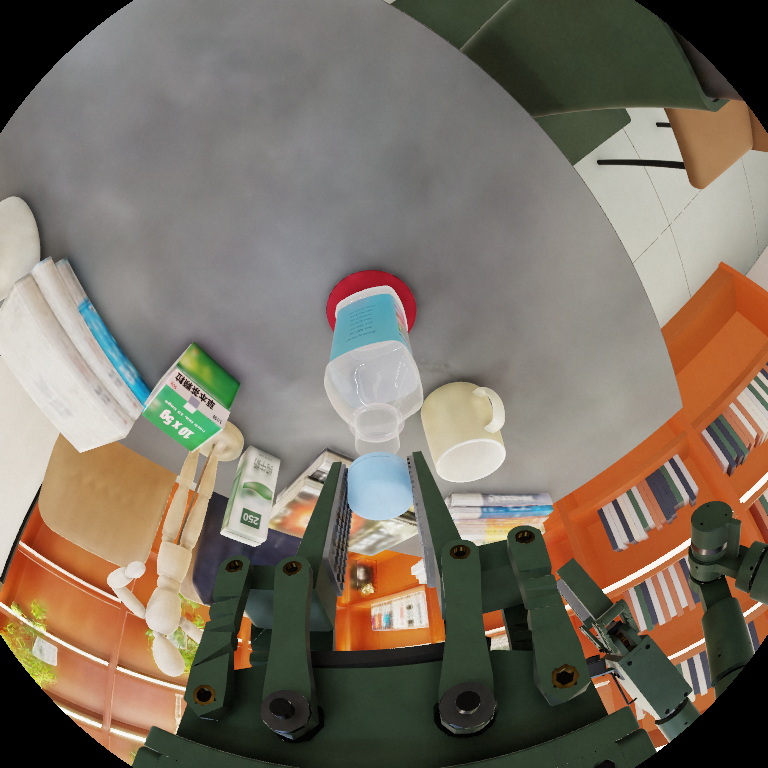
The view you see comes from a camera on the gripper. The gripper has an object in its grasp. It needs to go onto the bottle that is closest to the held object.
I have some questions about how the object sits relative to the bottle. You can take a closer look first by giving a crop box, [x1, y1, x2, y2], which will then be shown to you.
[270, 350, 450, 530]
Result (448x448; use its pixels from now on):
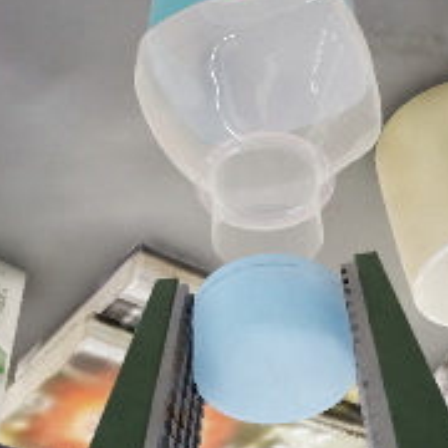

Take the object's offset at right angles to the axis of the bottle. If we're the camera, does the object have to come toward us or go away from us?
away from us

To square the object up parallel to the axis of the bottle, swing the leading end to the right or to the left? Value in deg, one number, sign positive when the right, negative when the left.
+1

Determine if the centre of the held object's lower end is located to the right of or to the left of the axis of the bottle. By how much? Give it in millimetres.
Left, 0.1 mm

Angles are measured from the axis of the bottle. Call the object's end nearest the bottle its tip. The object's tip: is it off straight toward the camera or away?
Away, by 9°.

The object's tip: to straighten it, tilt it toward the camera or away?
Toward, by 9°.

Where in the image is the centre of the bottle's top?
(265, 186)

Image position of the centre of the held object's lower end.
(271, 308)

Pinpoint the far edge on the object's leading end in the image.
(273, 357)

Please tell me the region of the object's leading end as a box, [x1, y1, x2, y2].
[193, 251, 347, 357]

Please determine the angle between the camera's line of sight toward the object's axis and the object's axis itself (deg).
46 deg

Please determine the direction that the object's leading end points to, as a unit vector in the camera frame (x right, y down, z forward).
[-0.06, -0.50, 0.86]

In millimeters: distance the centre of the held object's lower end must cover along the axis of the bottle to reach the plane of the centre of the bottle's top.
38.0 mm

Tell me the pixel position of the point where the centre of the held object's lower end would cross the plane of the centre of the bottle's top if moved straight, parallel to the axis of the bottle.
(264, 175)
